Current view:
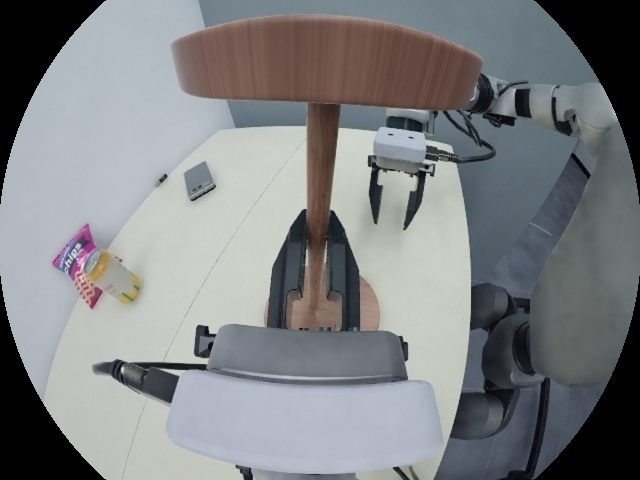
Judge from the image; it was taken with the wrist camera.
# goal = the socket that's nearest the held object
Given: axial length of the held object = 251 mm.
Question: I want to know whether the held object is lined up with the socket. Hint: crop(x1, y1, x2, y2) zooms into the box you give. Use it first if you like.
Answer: crop(270, 260, 370, 360)
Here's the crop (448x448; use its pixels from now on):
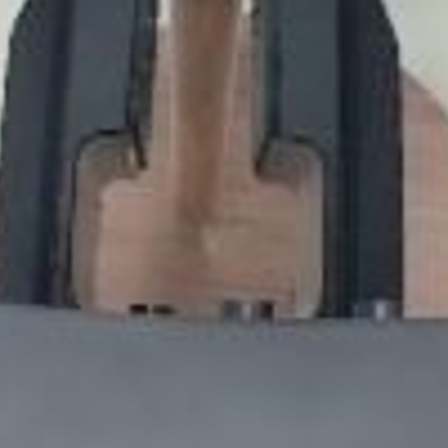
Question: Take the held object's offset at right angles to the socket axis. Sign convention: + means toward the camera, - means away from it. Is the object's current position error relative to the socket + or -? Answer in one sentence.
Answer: The error is -.
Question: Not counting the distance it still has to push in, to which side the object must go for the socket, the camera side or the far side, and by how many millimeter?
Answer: To the camera side, 5 mm.
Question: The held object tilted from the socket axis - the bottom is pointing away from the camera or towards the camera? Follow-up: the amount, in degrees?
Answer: 6 degrees away
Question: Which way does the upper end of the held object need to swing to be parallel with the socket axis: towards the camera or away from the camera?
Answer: Away
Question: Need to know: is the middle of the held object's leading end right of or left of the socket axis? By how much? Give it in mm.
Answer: 5 mm left
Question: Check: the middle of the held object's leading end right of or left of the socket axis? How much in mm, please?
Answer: 5 mm left
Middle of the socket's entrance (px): (226, 237)
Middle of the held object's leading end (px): (195, 206)
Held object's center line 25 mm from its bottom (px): (197, 175)
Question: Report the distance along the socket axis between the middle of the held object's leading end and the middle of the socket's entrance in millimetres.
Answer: Can't tell exactly at this size: roughly 13 to 41 mm. A closer look would help.
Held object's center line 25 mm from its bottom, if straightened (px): (182, 170)
